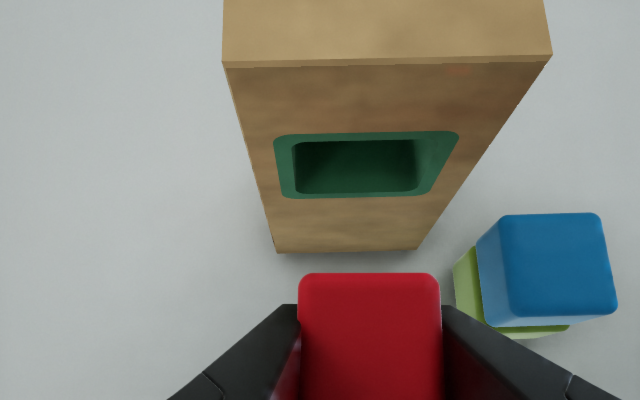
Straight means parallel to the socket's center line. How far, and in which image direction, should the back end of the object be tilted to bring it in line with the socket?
2° to the right

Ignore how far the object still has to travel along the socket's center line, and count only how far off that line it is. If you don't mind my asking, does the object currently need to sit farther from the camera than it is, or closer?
farther

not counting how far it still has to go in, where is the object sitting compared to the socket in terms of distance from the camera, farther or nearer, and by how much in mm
nearer, 3 mm

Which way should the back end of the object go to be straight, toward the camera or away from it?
Toward the camera, by 3°.
